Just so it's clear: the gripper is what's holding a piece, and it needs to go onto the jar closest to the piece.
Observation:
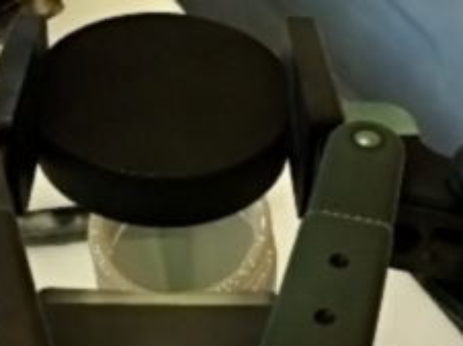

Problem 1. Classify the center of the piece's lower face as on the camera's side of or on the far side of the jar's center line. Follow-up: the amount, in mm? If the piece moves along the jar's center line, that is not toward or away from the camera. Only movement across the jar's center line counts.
0.0 mm
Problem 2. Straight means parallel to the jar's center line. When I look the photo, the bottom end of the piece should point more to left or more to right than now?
right
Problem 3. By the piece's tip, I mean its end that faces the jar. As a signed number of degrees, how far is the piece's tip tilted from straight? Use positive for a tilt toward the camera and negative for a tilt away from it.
+11°
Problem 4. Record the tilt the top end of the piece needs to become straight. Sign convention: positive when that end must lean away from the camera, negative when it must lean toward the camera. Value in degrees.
-11°
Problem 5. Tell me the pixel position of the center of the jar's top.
(178, 223)
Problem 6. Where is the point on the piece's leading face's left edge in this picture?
(32, 143)
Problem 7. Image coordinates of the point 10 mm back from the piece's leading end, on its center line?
(161, 96)
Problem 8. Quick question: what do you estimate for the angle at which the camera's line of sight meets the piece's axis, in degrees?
47°
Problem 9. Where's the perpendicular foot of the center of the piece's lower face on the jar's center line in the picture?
(160, 134)
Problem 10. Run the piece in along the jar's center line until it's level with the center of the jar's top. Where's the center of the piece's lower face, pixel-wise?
(178, 223)
